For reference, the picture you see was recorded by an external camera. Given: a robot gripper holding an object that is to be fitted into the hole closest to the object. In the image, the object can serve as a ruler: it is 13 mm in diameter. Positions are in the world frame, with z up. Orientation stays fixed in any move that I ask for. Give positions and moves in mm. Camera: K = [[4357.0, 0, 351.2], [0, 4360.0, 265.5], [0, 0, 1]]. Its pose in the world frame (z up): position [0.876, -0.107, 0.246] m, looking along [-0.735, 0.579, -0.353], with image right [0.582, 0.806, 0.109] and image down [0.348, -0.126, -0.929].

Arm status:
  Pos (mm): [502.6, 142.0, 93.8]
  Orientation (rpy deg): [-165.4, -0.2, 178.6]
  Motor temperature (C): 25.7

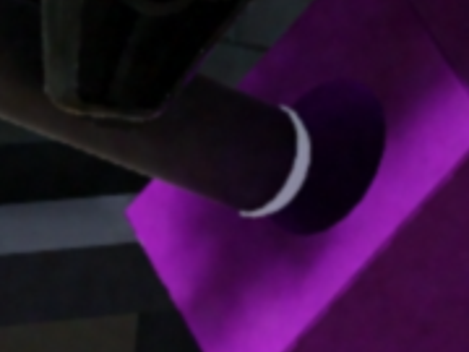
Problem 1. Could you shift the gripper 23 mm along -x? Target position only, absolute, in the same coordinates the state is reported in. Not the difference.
[479.6, 142.0, 93.8]
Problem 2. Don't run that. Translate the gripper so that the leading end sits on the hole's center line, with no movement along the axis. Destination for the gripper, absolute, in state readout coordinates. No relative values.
[506.6, 143.6, 96.8]
